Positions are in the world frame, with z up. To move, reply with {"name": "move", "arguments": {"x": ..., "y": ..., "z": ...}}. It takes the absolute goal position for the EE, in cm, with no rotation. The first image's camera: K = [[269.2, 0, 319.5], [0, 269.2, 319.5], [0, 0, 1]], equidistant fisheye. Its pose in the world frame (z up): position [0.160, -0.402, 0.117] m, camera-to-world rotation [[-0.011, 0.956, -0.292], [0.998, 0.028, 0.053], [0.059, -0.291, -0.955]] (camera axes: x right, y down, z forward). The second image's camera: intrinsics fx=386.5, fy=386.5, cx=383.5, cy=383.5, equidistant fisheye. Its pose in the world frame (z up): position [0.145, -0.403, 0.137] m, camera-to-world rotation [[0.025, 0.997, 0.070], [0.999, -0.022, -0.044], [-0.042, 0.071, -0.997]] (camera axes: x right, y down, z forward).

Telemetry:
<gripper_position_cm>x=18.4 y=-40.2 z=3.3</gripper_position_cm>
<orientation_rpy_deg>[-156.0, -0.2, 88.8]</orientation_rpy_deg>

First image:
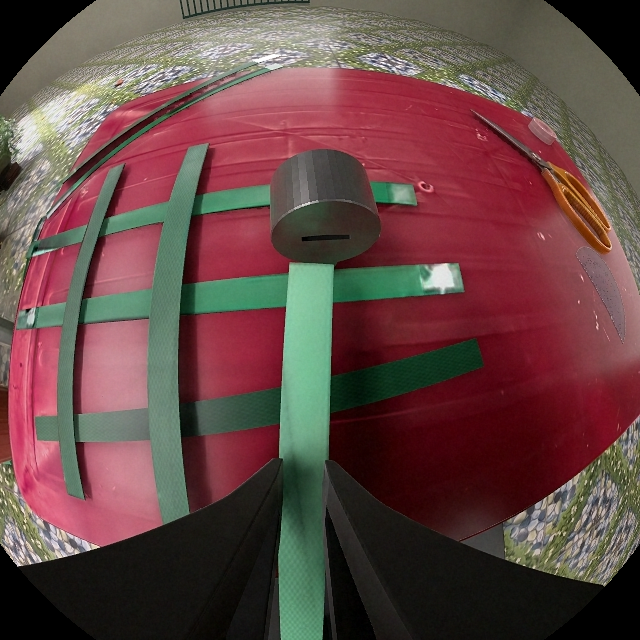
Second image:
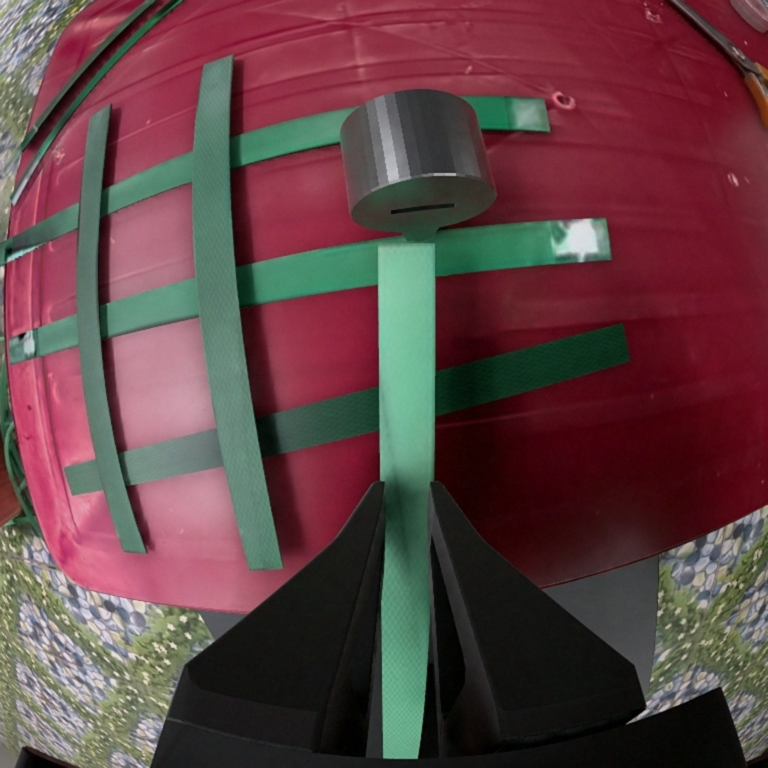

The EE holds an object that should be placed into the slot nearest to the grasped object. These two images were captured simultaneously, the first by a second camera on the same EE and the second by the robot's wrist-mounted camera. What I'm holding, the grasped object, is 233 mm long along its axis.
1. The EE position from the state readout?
x=18.4 y=-40.2 z=3.3
